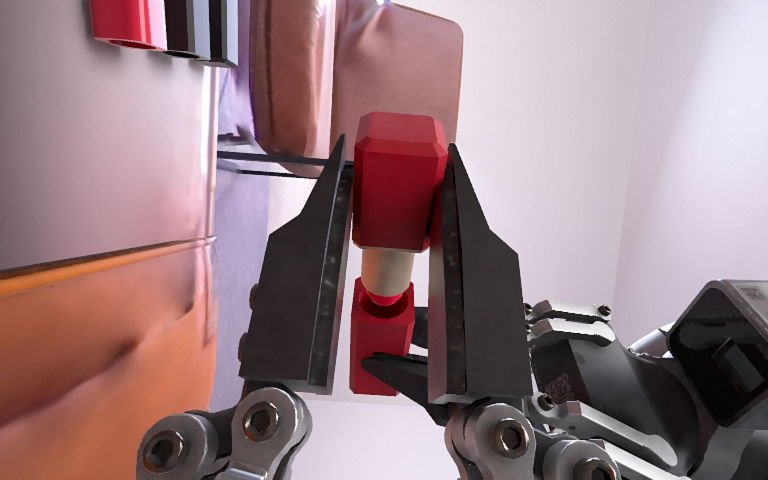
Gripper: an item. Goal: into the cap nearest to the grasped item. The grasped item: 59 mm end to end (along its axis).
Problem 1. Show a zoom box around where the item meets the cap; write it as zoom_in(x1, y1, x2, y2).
zoom_in(290, 140, 500, 350)
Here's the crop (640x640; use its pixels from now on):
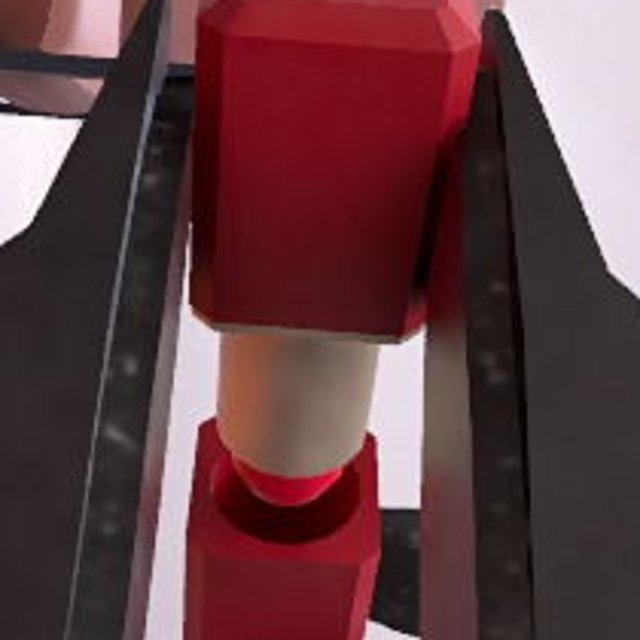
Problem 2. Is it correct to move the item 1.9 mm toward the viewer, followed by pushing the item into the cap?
Not yet. That move goes the wrong way. Move the item 1.9 mm away from the viewer. Then guide it straight in.
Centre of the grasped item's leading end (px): (285, 483)
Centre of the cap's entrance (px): (285, 484)
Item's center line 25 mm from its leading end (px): (304, 304)
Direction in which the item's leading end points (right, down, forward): [-0.07, 0.77, 0.63]
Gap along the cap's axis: 2.4 mm
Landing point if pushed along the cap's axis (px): (283, 497)
